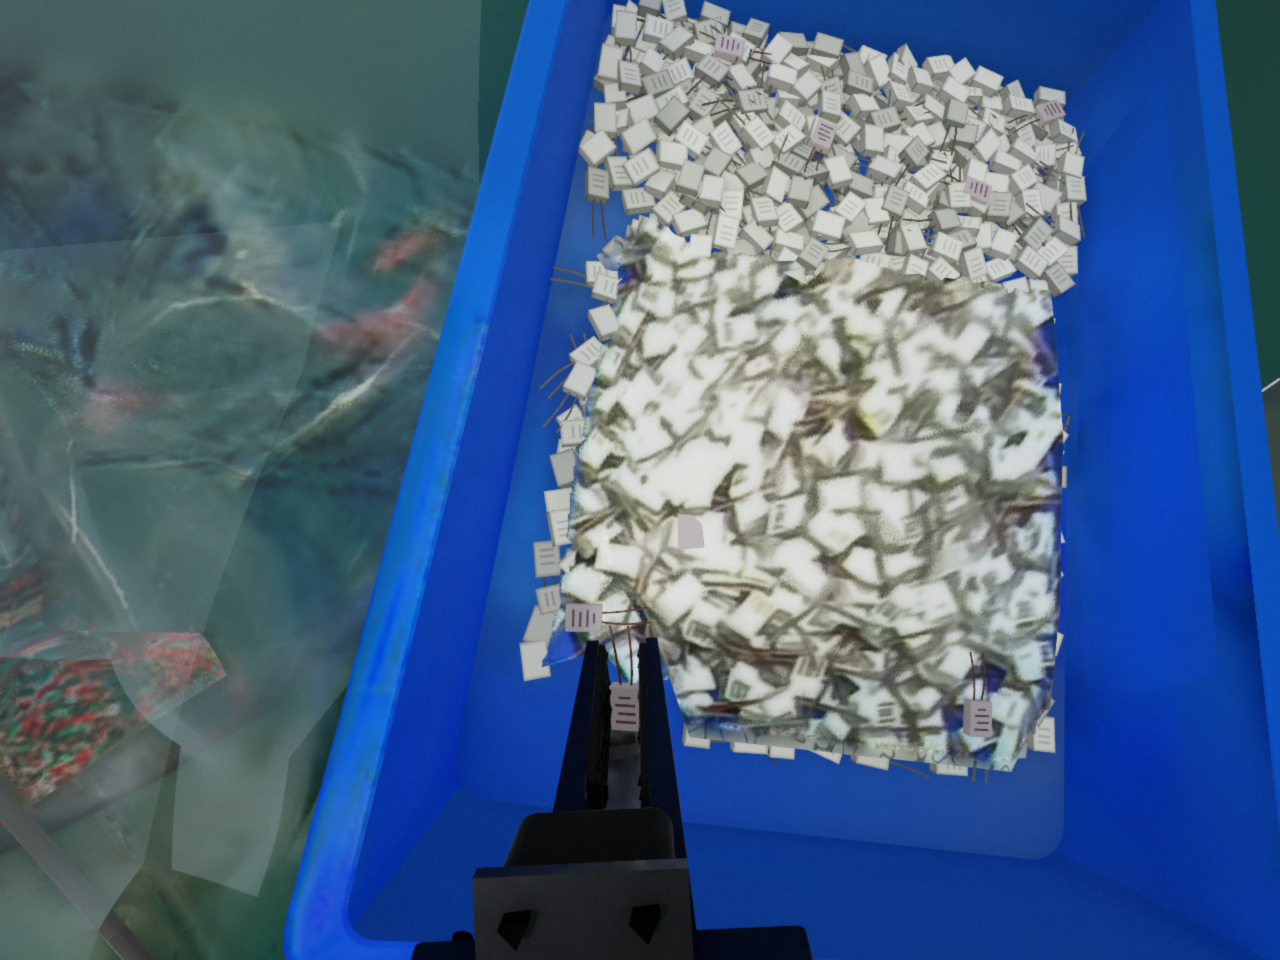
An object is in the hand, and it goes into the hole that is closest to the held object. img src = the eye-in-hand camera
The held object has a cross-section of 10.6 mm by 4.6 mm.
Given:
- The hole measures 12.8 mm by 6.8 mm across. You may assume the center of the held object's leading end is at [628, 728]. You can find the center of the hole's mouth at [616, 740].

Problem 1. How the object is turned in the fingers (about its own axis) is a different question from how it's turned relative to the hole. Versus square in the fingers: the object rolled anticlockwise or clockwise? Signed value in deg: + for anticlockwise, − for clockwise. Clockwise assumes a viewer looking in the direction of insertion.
-13.0
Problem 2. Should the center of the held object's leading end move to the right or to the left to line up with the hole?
left
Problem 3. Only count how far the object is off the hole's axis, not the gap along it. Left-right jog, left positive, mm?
4.2 mm
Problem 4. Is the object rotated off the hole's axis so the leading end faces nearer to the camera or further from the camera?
further
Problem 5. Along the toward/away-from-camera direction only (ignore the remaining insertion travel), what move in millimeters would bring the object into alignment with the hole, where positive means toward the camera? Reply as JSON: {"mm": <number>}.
{"mm": 1.6}
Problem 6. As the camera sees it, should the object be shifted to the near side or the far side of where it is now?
the near side
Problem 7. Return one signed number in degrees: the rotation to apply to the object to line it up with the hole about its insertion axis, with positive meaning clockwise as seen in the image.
-23.0
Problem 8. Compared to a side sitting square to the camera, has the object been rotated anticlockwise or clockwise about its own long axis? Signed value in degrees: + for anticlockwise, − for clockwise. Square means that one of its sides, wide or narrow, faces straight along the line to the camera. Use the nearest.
-16.6
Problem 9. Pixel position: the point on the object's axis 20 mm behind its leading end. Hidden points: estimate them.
[624, 669]
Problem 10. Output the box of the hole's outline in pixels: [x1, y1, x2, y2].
[595, 733, 637, 748]
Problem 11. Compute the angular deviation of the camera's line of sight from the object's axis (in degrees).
62.2
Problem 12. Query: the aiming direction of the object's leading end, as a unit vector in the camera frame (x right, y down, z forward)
[0.06, 1.00, 0.07]
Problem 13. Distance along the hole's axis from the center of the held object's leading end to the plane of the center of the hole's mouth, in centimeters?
0.31 cm
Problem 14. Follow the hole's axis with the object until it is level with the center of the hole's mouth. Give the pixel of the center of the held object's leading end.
[628, 737]
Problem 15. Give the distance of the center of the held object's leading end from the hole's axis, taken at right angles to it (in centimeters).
0.45
